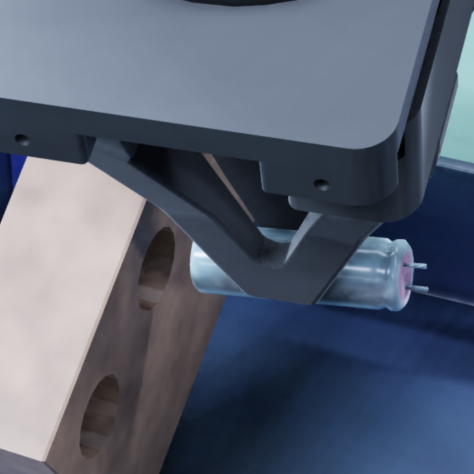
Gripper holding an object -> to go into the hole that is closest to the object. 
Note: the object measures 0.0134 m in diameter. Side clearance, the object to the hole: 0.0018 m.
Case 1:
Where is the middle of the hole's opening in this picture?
(156, 269)
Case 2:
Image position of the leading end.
(200, 257)
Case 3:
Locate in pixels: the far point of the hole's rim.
(170, 273)
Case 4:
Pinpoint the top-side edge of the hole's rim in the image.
(168, 226)
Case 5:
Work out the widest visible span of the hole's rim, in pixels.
88 px
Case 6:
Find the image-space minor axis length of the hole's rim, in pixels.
30 px
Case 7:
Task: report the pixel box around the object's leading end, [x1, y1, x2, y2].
[188, 222, 212, 292]
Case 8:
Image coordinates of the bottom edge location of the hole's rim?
(144, 311)
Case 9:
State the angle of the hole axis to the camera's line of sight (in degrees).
70°
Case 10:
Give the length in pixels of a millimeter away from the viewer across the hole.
1.7
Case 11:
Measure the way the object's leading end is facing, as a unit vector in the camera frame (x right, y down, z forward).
[-0.95, -0.10, 0.30]
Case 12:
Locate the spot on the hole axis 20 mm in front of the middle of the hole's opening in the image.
(250, 295)
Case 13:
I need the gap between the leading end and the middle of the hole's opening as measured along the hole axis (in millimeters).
10.4 mm
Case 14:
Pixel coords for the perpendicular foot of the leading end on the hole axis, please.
(205, 283)
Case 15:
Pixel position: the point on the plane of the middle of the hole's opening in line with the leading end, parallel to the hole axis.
(151, 243)
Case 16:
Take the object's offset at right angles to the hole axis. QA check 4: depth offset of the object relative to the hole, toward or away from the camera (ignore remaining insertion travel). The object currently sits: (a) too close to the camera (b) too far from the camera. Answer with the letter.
a
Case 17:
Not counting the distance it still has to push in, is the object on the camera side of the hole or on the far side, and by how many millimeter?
On the camera side, 6.7 mm.
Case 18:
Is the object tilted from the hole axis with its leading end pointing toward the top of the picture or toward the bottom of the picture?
down
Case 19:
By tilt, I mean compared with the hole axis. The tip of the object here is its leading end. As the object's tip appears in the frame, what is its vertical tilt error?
Tip tilted down
